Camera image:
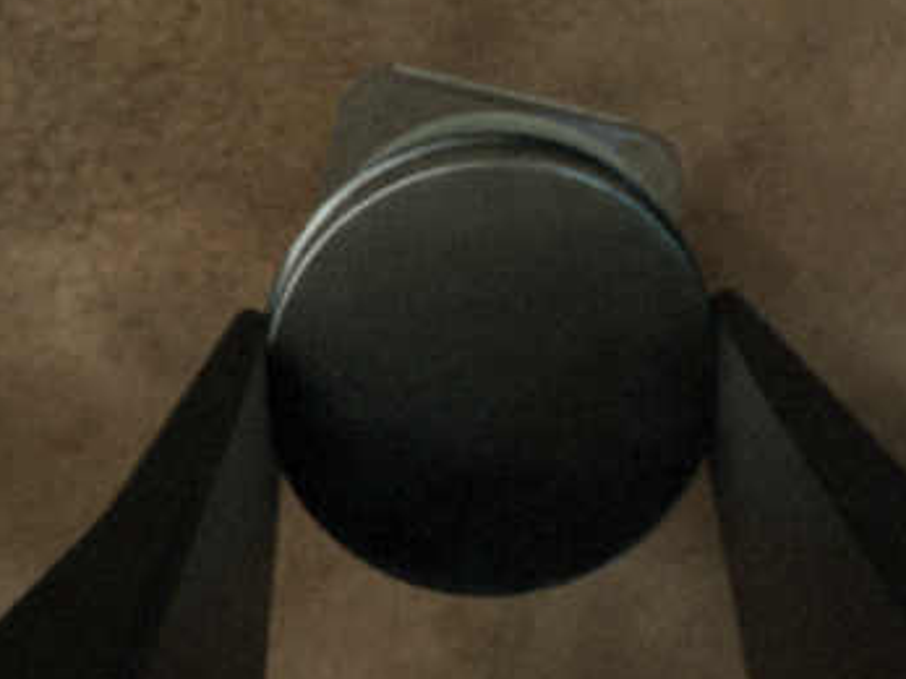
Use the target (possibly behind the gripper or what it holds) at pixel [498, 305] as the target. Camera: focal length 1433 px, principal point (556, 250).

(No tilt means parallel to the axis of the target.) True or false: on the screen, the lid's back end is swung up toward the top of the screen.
False
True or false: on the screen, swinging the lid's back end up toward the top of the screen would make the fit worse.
False
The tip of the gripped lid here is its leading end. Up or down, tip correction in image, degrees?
Down 5°
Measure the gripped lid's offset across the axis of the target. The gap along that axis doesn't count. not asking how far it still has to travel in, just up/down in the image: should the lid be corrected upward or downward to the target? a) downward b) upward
b
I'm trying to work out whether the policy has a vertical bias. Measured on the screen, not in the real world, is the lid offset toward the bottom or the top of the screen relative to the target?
Bottom
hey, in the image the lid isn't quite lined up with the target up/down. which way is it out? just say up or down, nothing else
down
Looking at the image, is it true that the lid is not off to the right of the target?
Yes
